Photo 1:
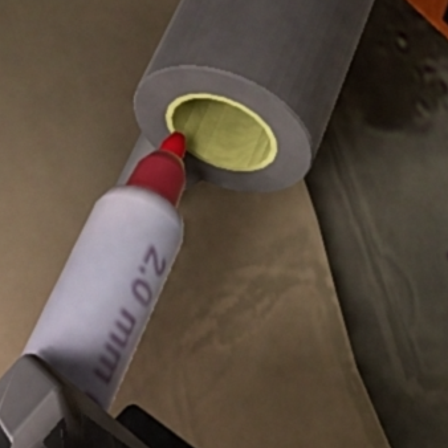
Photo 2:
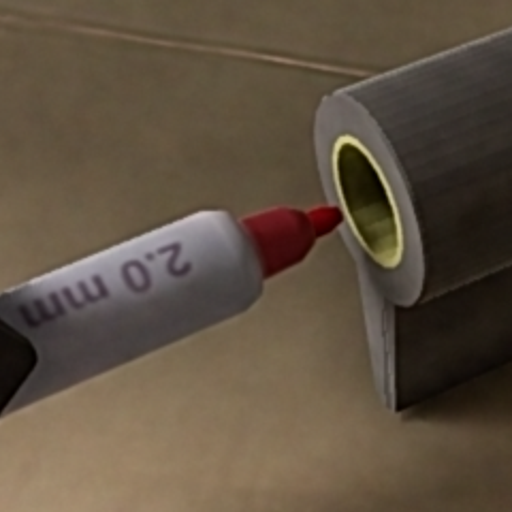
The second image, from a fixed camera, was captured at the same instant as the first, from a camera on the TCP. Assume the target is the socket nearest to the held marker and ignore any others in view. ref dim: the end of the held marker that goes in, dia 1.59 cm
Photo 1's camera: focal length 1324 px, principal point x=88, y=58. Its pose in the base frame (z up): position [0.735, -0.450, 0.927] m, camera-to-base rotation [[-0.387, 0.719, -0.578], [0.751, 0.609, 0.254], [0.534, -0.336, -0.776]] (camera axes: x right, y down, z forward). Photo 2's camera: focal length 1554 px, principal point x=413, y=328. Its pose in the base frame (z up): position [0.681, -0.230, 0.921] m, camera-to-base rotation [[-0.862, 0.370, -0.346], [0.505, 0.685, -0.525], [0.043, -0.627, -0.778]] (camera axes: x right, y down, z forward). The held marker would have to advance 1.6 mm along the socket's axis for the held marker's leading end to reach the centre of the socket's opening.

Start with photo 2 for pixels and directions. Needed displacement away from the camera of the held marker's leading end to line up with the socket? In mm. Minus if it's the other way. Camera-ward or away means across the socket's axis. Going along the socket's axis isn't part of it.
-7.2
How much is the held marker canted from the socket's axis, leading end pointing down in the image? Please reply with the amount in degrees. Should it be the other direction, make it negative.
-1
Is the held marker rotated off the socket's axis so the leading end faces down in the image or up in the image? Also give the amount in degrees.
1 deg up
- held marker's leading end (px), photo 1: x=179, y=134
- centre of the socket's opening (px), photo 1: x=220, y=133
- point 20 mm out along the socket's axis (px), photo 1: x=181, y=223
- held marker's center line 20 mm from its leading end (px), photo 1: x=138, y=224
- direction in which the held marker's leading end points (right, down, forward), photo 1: [0.39, -0.73, 0.56]
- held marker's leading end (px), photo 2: x=342, y=212
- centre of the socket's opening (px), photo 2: x=366, y=202
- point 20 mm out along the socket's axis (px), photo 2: x=243, y=250
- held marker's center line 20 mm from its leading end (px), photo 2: x=222, y=262
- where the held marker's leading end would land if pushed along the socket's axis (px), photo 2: x=351, y=209
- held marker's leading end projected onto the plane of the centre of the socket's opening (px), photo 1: x=182, y=127
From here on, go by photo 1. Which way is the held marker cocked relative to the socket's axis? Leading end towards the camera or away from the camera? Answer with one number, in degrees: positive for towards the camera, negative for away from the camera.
1
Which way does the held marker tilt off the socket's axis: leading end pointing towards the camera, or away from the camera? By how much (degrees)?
1 deg towards
